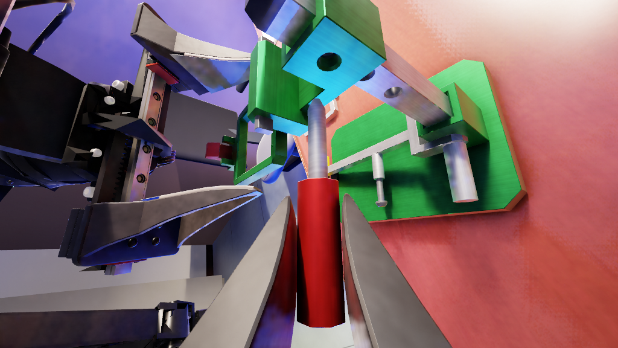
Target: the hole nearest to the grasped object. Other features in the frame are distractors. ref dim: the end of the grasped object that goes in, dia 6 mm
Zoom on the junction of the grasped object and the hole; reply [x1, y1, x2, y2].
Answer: [240, 20, 410, 190]
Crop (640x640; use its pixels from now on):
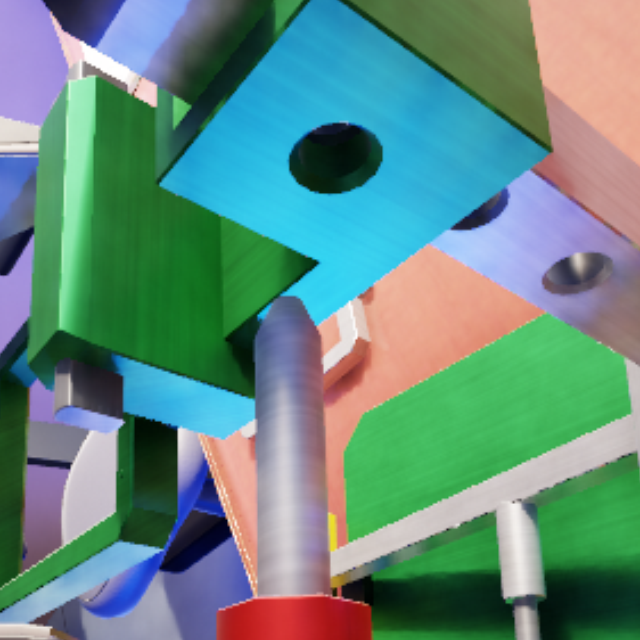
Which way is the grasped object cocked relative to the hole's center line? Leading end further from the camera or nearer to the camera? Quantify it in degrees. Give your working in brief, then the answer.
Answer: If it were straight, the grasped object would be seen about 56° from end-on
It's seen about 55° from end-on
Its rear end leans 56 - 55 = 1° nearer to the camera, so its leading end points further from the camera
Final answer: 1° further
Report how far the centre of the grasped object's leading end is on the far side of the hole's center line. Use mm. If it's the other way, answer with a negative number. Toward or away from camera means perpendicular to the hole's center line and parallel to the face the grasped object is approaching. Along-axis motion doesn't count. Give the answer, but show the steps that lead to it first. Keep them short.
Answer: Leading end at (287, 302), hole at (335, 158)
Gap along the axis ≈ 12.8 mm
Pushed straight in, it lands at (281, 184)
Its miss has a component of 20.1 px further from the camera
Scale that way ≈ 8.03 px/mm
Offset = 20.1 / 8.03 = 2.5 mm
Final answer: 2.5
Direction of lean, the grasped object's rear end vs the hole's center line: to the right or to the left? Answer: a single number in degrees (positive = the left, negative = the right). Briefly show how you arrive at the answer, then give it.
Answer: Leading end at (287, 302)
20 mm back along its center line: (292, 509)
If it were straight, that would be at (298, 510)
The difference has a component of 6.0 px to the left
At about 12.0 px/mm, that's 6.0 / 12.0 = 0.5 mm
Its rear end leans asin(0.5 / 20) = 1° that way, so its leading end points to the right
Final answer: 1
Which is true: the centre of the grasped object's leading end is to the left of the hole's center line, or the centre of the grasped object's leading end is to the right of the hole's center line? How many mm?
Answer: 5.1 mm left
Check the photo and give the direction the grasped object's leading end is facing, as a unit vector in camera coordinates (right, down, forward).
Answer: [-0.01, -0.96, 0.29]
